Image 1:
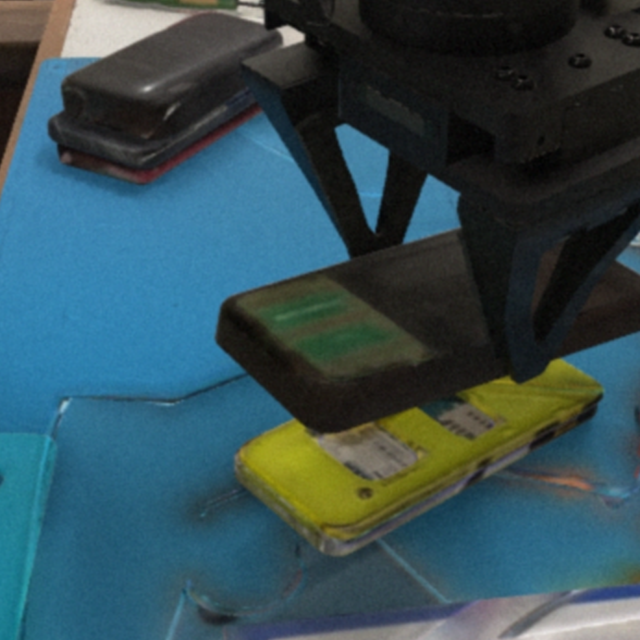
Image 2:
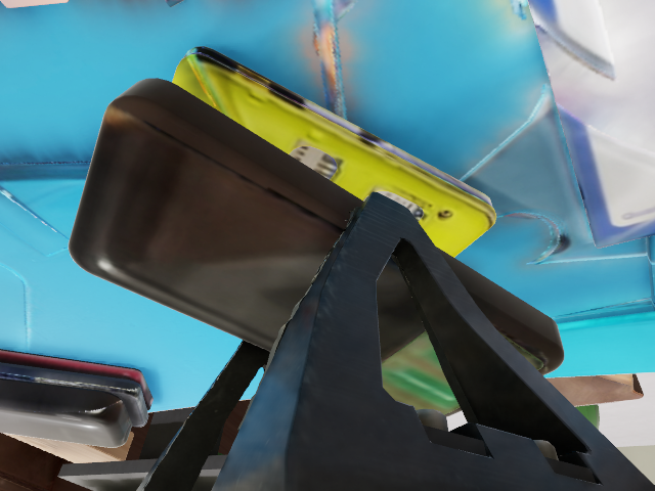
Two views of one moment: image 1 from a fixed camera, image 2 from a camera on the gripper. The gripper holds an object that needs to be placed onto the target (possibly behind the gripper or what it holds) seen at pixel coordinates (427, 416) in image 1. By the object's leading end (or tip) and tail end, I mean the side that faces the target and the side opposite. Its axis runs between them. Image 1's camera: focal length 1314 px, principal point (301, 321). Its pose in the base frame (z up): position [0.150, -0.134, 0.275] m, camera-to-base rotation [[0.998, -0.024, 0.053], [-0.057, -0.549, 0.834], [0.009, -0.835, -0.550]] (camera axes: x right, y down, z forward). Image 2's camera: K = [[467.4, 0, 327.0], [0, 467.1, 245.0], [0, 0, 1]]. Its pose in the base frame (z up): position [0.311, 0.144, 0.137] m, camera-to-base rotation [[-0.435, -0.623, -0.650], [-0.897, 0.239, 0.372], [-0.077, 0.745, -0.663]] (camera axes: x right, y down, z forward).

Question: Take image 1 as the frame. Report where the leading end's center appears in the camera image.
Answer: (433, 326)

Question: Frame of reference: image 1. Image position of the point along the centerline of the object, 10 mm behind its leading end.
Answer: (439, 298)

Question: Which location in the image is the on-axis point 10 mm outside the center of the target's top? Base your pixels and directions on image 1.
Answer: (429, 391)

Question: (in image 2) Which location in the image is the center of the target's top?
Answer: (324, 196)

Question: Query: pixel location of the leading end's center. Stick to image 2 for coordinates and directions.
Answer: (323, 278)

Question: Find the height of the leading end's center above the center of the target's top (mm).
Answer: 37

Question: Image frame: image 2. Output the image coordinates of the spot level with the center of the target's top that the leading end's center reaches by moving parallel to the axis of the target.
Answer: (331, 196)

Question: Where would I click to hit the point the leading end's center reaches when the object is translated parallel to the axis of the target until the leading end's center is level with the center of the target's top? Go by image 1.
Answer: (426, 421)

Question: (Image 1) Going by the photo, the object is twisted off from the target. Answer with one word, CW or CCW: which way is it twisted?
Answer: CW

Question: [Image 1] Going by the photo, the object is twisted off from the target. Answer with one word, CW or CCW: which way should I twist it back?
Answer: CCW

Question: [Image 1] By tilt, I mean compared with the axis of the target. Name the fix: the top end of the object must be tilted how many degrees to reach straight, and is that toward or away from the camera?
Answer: 3 degrees toward the camera

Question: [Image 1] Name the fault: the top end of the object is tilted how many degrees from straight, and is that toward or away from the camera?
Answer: 3 degrees away from the camera

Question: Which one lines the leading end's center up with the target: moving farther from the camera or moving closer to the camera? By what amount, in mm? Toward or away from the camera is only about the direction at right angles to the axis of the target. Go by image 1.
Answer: 3 mm farther

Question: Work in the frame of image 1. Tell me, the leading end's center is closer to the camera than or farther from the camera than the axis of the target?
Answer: closer
